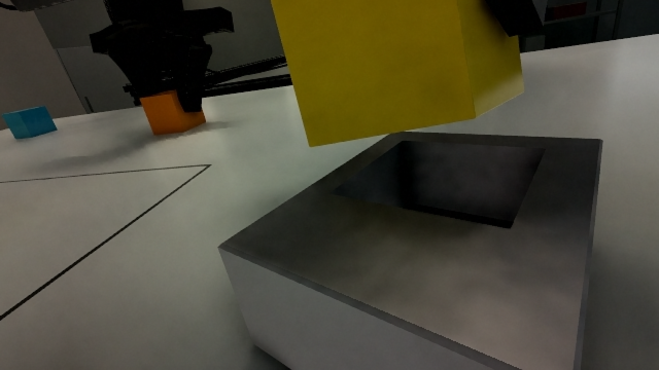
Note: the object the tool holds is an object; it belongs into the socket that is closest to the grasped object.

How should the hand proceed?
Swing the object's rear end 8° right and 10° towards the camera, pivoting on its leading end. Shift the object 4.7 mm right and 2.6 mm towards the camera. Then slide it straight in.
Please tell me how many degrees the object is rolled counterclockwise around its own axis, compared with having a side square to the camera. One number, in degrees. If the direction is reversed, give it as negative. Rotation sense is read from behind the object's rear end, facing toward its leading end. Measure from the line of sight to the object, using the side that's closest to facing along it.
-26
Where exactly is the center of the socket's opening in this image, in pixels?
(439, 170)
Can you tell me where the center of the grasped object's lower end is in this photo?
(417, 119)
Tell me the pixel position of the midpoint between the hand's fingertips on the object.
(394, 57)
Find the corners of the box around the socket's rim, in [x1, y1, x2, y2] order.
[328, 140, 546, 229]
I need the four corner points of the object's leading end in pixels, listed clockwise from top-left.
(308, 147), (389, 120), (524, 92), (475, 118)
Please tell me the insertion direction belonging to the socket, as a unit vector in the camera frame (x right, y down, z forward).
[0.16, 0.90, 0.41]
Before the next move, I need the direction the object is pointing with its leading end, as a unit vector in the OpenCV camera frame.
[0.24, 0.95, 0.20]
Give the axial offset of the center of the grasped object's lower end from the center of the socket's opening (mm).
13.1 mm
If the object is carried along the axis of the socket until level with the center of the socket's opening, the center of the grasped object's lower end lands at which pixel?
(420, 167)
